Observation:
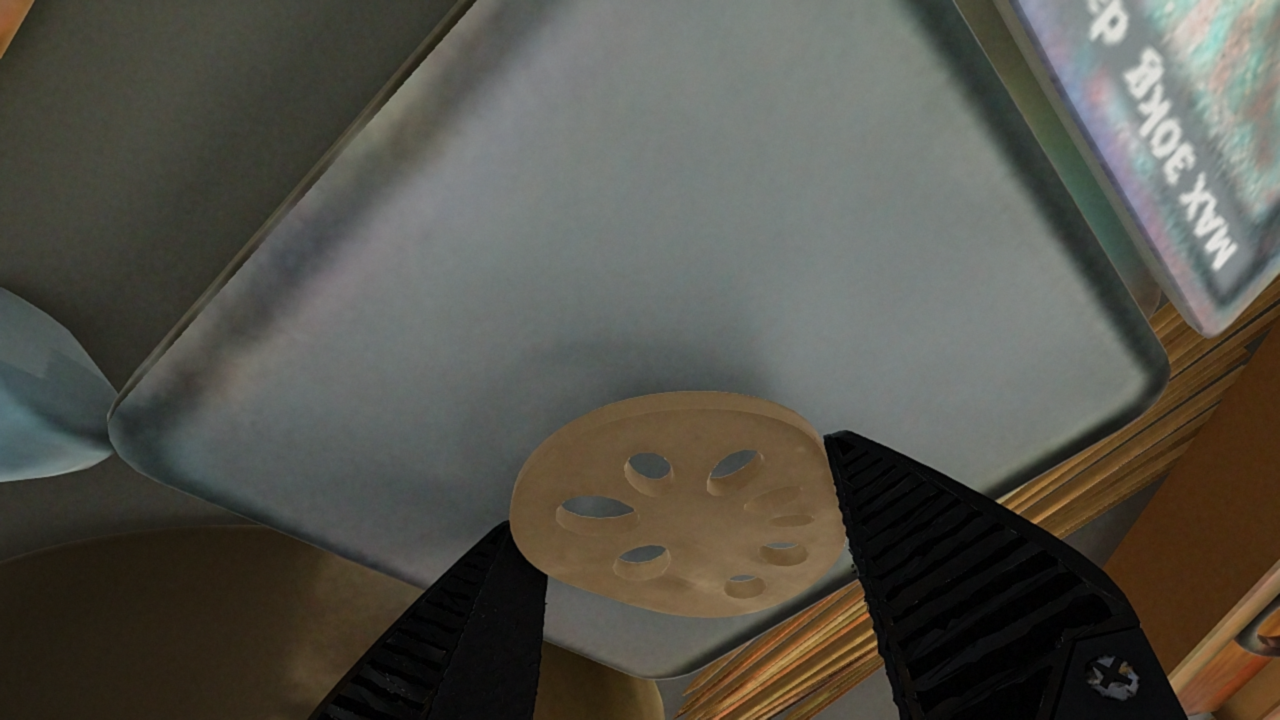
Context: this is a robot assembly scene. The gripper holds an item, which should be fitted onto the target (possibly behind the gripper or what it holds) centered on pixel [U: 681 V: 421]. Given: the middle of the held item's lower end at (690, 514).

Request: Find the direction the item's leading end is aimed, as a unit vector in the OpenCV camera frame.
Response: [-0.03, -0.69, 0.73]

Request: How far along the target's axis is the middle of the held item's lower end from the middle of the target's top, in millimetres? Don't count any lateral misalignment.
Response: 15.4 mm

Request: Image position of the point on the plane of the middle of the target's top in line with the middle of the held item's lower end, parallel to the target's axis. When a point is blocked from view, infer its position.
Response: (678, 455)

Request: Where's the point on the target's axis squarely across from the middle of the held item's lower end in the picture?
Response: (694, 479)

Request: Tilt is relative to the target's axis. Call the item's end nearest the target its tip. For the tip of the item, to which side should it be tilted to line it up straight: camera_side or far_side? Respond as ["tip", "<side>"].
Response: ["tip", "far_side"]

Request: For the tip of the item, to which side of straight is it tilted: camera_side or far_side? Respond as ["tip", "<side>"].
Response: ["tip", "camera_side"]

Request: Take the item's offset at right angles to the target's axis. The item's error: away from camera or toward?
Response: Away from the camera.

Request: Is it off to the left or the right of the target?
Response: left

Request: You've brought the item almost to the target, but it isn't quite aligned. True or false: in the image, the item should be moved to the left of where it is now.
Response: False

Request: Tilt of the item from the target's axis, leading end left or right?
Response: Right

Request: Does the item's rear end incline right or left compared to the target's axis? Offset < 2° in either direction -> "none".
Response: Left
